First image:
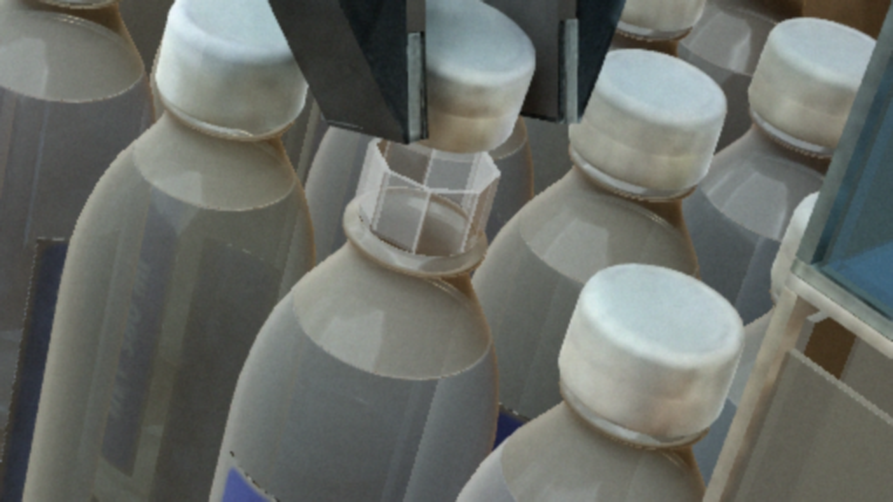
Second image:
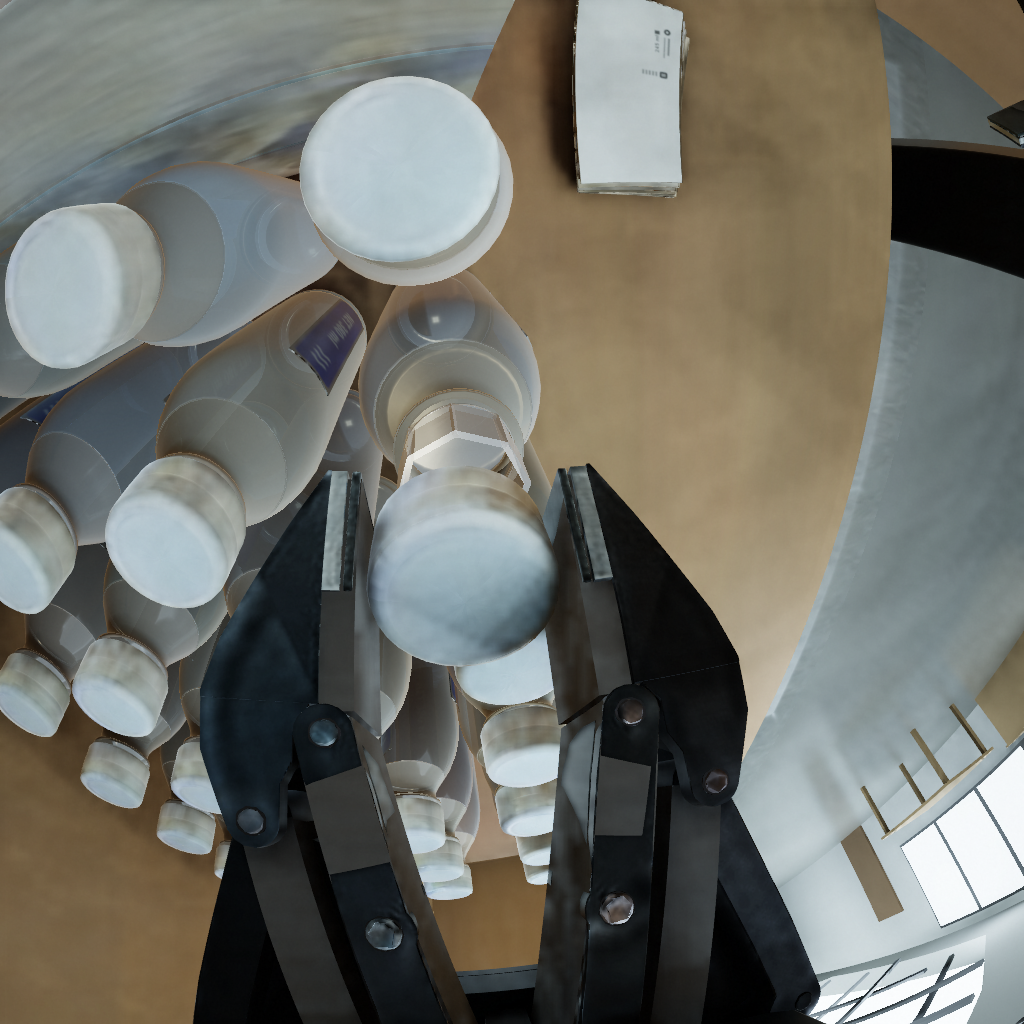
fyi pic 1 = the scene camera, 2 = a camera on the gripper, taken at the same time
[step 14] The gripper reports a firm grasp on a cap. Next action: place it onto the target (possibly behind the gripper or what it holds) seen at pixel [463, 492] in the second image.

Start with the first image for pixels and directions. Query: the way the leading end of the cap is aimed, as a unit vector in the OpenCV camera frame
[-0.30, 0.77, 0.56]

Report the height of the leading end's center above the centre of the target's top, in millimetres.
8.6 mm

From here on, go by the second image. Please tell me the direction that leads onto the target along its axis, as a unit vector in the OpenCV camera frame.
[-0.16, -0.54, 0.82]

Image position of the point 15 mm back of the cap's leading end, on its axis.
x=464, y=590

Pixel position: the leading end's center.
x=459, y=543

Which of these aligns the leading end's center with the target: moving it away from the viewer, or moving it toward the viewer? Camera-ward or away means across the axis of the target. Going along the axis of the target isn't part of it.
Toward

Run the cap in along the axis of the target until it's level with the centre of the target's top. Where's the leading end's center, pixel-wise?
x=456, y=517

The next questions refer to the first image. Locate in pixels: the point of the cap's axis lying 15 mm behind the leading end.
x=457, y=43

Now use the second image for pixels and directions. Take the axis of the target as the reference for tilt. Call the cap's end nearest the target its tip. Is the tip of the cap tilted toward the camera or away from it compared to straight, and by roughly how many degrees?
Away from the camera, 5°

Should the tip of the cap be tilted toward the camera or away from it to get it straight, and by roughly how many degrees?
Toward the camera, 5°

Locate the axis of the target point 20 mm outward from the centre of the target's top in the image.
x=473, y=555

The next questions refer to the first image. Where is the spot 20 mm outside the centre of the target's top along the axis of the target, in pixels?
x=458, y=72

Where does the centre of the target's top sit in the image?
x=435, y=158

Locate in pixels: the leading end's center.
x=435, y=105

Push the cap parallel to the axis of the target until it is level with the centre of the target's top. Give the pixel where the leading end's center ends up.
x=425, y=142

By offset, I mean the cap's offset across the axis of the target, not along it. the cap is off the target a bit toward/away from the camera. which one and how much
away, 5.4 mm

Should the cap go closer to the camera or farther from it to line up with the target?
Closer
